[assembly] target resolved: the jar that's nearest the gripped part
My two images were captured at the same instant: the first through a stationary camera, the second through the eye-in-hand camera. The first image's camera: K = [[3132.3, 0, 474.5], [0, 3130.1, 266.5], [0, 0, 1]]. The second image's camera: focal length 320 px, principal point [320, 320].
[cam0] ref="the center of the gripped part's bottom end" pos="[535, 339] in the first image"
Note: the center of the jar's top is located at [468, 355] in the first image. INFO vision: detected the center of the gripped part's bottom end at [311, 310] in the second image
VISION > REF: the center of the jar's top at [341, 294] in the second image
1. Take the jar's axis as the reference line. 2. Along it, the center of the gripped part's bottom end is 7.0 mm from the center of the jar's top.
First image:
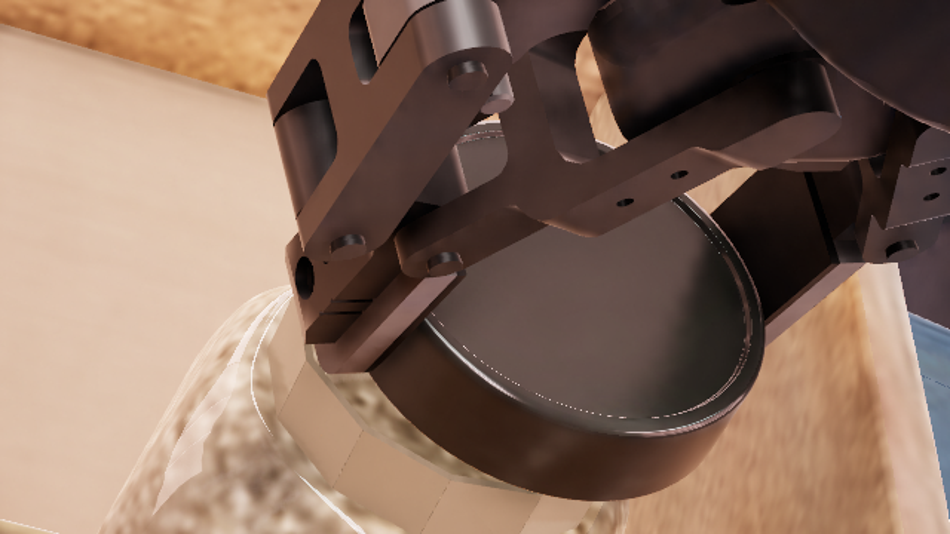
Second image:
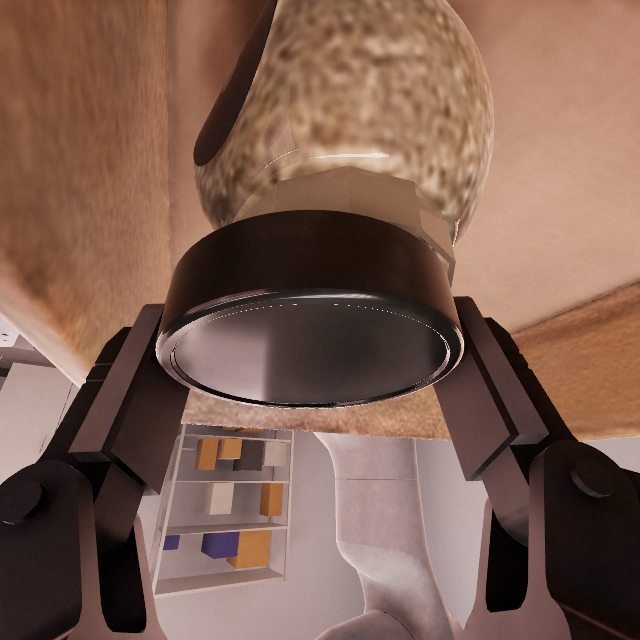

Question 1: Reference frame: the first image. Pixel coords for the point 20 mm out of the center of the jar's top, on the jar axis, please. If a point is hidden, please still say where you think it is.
[516, 266]
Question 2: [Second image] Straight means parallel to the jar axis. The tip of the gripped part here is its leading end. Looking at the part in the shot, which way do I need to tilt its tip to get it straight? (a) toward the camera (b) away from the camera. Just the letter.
a
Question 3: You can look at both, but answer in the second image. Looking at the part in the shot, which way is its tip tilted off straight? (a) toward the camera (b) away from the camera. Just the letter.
b
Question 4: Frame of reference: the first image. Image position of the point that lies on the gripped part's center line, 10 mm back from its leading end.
[559, 297]
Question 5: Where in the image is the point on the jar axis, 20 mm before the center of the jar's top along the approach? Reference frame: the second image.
[342, 364]
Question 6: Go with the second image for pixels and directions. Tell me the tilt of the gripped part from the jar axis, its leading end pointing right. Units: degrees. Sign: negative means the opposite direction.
-2
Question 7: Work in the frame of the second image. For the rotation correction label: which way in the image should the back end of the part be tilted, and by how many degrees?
Left, 2°
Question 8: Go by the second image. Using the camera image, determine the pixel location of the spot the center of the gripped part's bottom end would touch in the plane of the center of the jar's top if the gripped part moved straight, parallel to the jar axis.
[312, 287]
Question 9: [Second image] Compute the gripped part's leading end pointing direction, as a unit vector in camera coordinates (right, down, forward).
[-0.02, -0.87, 0.49]
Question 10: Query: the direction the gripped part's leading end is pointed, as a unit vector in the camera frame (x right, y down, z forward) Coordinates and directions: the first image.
[-0.36, 0.66, 0.65]
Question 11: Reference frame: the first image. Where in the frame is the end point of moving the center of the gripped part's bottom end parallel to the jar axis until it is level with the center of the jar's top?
[518, 369]
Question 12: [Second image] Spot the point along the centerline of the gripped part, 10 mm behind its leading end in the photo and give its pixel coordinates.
[311, 346]
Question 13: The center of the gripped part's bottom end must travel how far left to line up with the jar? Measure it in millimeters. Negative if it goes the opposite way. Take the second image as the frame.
-7.8
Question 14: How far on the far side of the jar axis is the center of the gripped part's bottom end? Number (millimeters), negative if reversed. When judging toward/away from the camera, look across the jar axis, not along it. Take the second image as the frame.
-3.5
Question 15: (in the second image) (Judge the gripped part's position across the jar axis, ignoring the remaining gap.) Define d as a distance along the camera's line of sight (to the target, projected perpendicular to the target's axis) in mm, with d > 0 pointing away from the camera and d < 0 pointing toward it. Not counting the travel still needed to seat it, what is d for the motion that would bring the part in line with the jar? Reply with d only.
3.5
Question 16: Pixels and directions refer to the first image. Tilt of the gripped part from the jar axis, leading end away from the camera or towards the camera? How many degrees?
4° away
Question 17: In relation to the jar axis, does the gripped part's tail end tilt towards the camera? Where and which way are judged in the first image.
yes
